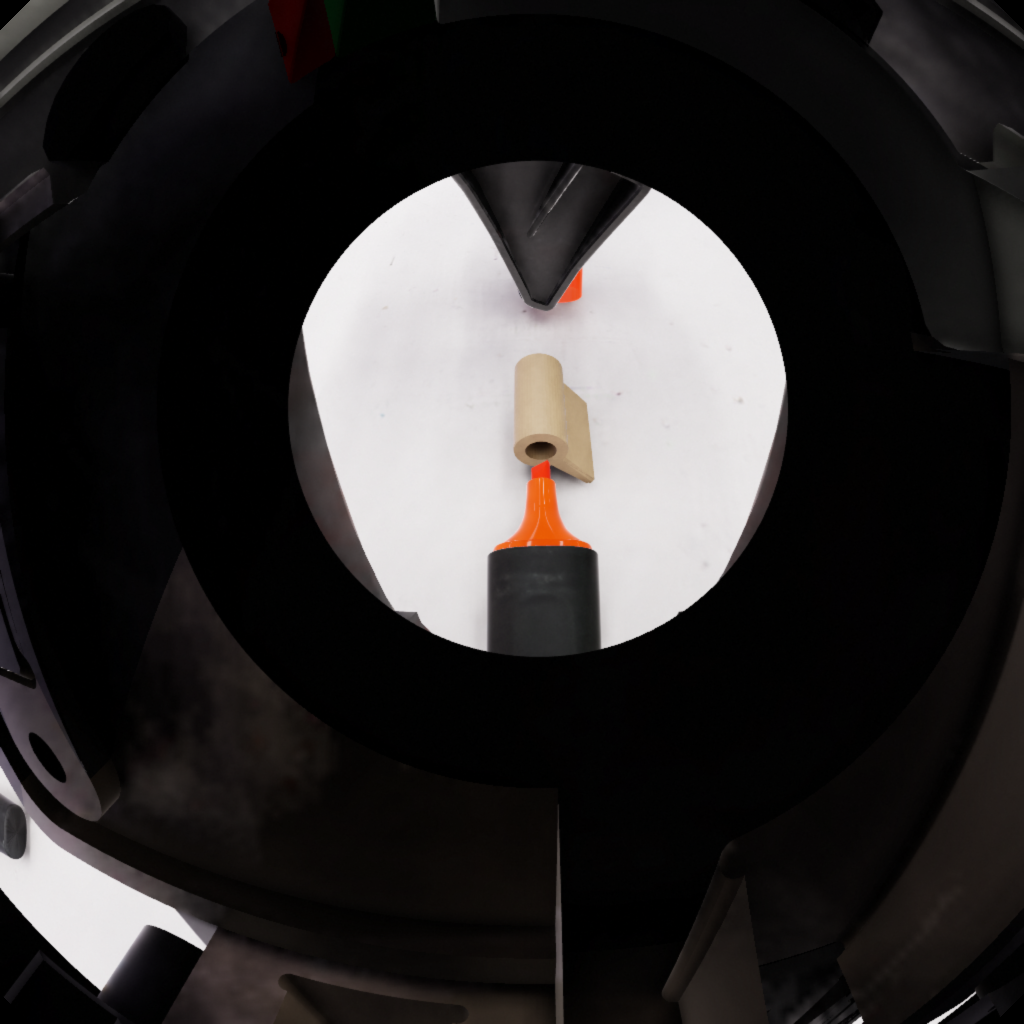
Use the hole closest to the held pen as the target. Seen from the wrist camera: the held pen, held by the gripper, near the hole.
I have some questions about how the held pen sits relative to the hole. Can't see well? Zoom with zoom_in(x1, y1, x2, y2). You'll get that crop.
zoom_in(430, 370, 630, 570)
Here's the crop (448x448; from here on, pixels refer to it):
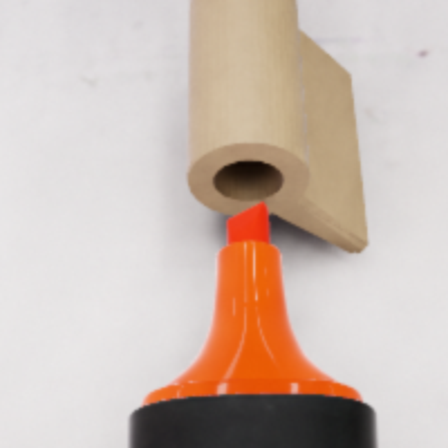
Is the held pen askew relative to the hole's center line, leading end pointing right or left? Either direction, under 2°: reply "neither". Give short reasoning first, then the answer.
Leading end at [249, 207]
20 mm back along its center line: [253, 357]
If it were straight, that would be at [252, 349]
The difference has a component of 0.1 px right
At about 8.76 px/mm, that's 0.1 / 8.76 = 0.0 mm
Its back end leans asin(0.0 / 20) = 0° that way
Answer: neither
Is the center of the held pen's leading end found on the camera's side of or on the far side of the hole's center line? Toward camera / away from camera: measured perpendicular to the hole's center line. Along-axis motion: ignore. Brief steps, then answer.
Leading end at [249, 207], hole at [248, 181]
Gap along the axis ≈ 9.0 mm
Pushed straight in, it lands at [247, 150]
Its miss has a component of 30.3 px towards the camera
Scale that way ≈ 4.77 px/mm
Offset = 30.3 / 4.77 = 6.4 mm
Answer: Camera's side
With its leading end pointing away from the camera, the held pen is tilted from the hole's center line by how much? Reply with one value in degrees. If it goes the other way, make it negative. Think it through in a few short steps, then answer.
If it were straight, the held pen would be seen about 54° from end-on
It's seen about 59° from end-on
Its back end leans 59 - 54 = 5° away from the camera, so its leading end points towards the camera
Answer: -5
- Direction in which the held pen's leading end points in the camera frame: [0.01, -0.91, 0.42]
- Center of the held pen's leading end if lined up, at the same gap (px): [249, 236]
